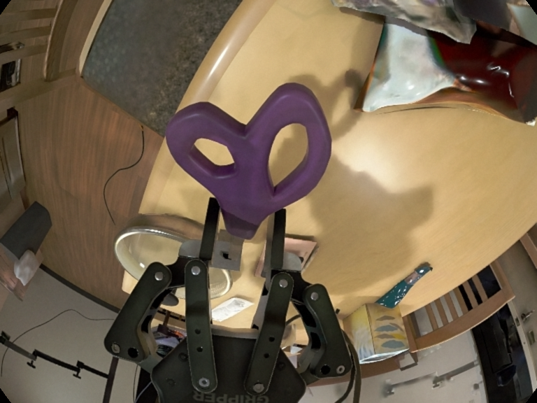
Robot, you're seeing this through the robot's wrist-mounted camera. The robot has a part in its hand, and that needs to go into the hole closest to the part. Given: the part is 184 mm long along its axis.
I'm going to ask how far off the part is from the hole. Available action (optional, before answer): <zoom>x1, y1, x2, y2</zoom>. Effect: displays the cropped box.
<zoom>180, 220, 280, 320</zoom>
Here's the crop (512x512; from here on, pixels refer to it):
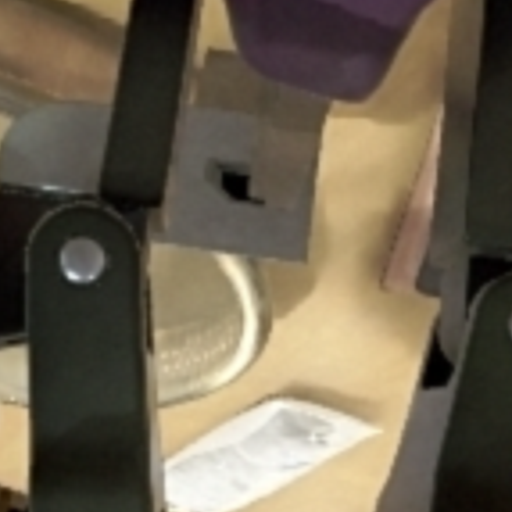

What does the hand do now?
Tilt the part's rear end 4° left and 15° down in the image, pivoting on its leading end. Shift the part 5.6 mm left and 4.0 mm up in the image. Then push it straight in.
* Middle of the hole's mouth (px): (246, 184)
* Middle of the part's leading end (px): (272, 201)
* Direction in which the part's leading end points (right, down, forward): [-0.19, 0.53, 0.83]
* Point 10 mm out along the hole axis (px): (244, 181)

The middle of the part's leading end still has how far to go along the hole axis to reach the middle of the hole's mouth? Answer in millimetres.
Can't tell exactly when looking along the axis: about 5 to 30 mm. A look from the side would help.
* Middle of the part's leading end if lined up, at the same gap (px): (244, 180)
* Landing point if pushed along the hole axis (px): (273, 204)
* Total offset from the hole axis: 6.9 mm
